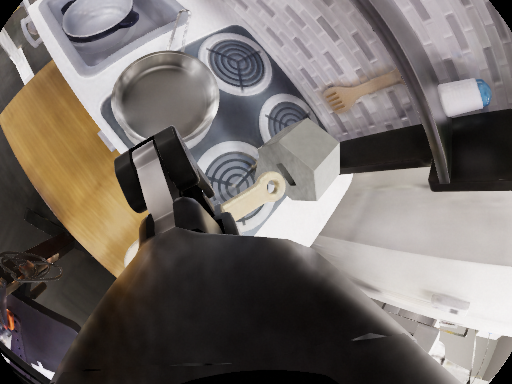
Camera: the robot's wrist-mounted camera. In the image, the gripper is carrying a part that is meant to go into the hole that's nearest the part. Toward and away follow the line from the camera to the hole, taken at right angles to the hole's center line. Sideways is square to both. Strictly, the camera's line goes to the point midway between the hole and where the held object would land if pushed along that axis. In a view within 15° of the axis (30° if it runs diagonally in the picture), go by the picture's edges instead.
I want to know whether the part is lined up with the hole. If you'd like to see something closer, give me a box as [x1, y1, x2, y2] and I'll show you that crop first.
[190, 110, 320, 240]
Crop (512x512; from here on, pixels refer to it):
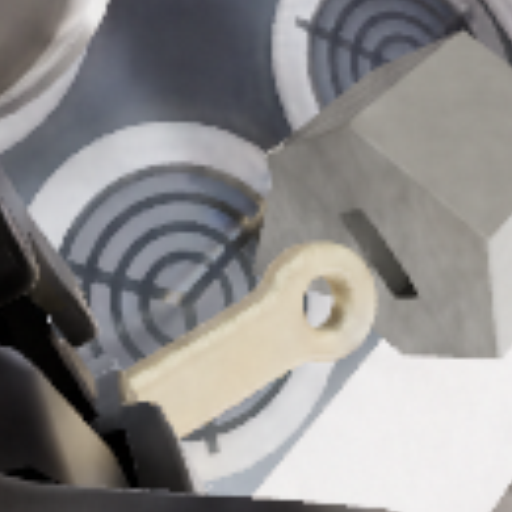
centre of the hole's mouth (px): (379, 255)
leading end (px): (362, 274)
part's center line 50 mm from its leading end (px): (187, 379)
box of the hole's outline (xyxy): [336, 207, 422, 299]
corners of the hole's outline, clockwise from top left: (336, 213), (362, 207), (422, 297), (394, 299)
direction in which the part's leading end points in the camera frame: [0.81, -0.48, 0.35]
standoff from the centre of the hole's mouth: 12.7 mm
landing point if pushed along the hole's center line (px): (394, 243)
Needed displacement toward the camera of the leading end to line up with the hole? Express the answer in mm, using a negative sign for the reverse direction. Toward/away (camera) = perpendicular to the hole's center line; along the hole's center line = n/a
-9.5
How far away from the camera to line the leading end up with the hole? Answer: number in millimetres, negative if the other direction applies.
+9.5
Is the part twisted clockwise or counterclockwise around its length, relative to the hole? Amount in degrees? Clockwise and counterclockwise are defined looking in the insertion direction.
clockwise, 4 deg
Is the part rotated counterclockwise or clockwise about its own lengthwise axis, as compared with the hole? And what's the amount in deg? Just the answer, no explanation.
clockwise, 4 deg
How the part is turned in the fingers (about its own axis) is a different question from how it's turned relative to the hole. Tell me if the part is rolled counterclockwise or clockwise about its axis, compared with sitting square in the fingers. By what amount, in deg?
clockwise, 3 deg
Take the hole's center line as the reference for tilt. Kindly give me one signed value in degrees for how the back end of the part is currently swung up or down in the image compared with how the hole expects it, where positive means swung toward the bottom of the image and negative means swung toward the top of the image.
-12°
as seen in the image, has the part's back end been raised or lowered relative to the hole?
it's been raised.
